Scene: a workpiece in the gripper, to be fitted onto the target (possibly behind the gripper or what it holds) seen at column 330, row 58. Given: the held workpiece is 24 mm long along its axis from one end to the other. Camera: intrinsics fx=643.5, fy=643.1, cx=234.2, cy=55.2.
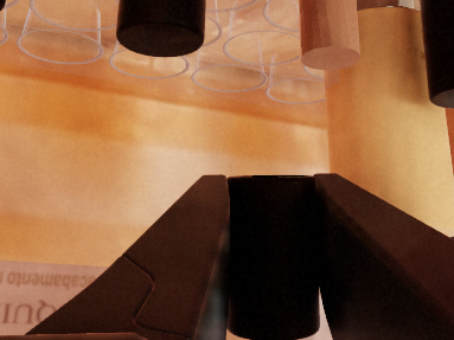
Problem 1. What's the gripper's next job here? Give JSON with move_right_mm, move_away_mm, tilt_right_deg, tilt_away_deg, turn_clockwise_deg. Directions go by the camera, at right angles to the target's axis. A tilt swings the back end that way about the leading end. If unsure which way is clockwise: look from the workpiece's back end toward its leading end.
{"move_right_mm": 10.9, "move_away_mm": 6.4, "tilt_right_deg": 0, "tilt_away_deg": -15, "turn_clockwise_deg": 0}
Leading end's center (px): x=270, y=176
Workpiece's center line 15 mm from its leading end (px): x=272, y=271
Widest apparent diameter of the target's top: 59 px
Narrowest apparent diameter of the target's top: 23 px
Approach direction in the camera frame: [0.01, -0.92, 0.40]
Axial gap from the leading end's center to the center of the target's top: 23 mm
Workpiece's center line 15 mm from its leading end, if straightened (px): x=271, y=272
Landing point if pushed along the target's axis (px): x=269, y=46
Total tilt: 15 degrees
